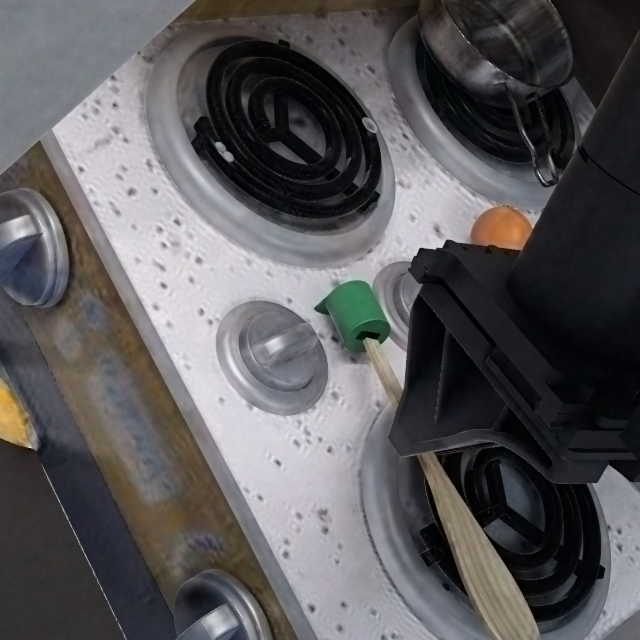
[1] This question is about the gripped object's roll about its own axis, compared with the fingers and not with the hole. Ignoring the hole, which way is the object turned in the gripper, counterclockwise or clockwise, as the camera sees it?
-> It's turned clockwise in the gripper.
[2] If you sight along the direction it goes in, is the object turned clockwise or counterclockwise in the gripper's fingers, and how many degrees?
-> Clockwise, 12 degrees
